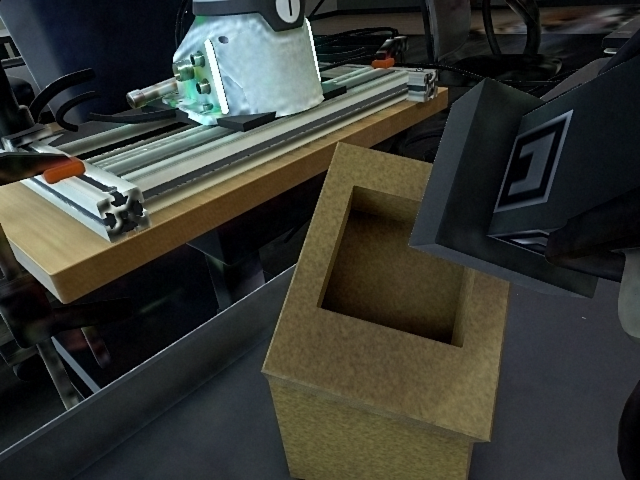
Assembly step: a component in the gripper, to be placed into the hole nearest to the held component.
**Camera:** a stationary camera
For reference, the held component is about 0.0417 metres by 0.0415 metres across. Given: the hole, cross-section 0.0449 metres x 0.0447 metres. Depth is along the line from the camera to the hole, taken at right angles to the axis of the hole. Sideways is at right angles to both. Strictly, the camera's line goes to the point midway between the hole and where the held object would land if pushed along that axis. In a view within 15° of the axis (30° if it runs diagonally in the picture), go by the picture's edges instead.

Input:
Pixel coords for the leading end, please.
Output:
(498, 199)

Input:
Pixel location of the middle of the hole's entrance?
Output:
(403, 260)

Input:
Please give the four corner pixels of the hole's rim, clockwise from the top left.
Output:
(353, 184), (484, 217), (463, 348), (316, 306)

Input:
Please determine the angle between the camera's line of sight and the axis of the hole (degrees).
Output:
24

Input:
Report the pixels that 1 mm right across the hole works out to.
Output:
3.2

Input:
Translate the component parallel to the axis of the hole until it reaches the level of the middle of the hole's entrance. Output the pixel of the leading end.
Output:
(472, 235)

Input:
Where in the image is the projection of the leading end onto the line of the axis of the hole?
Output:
(418, 226)

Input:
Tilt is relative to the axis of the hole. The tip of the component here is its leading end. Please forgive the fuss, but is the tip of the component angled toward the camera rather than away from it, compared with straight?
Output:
No

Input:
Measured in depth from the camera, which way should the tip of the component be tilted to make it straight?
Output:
Toward the camera

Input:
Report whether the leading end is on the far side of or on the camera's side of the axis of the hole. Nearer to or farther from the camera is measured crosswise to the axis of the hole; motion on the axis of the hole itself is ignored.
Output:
far side

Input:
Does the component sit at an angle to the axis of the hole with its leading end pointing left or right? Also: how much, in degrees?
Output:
19° left

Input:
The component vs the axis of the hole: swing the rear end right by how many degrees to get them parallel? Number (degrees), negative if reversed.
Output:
-19

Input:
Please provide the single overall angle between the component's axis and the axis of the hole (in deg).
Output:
23
